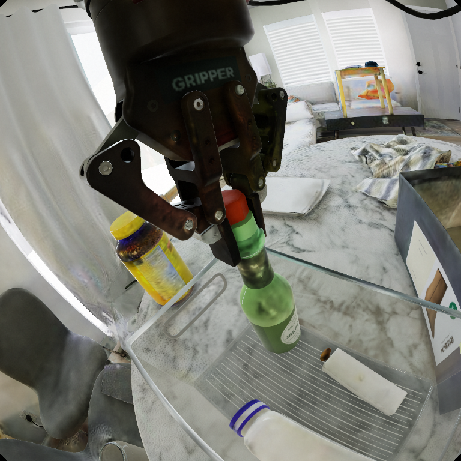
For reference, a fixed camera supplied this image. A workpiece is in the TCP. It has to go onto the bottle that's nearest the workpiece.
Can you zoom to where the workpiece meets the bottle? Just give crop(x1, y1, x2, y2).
crop(180, 170, 280, 270)
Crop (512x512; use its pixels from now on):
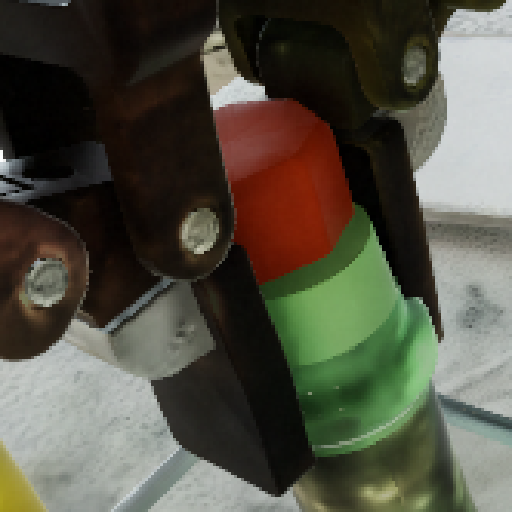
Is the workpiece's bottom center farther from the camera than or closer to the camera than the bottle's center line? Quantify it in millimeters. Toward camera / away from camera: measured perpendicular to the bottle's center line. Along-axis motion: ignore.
3.4 mm farther
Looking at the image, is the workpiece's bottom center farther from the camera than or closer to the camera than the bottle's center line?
Farther
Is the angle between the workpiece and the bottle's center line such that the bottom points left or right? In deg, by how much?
4° left
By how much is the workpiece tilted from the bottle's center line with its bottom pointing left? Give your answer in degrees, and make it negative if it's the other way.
4
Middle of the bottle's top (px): (287, 245)
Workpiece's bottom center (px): (258, 231)
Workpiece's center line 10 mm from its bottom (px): (236, 165)
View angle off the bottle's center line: 58°
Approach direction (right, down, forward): [0.33, 0.76, 0.56]
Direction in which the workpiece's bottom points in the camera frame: [0.26, 0.78, 0.57]
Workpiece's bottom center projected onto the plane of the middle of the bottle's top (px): (261, 240)
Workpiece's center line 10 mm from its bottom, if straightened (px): (231, 167)
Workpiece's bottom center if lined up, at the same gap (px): (283, 236)
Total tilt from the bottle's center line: 4°
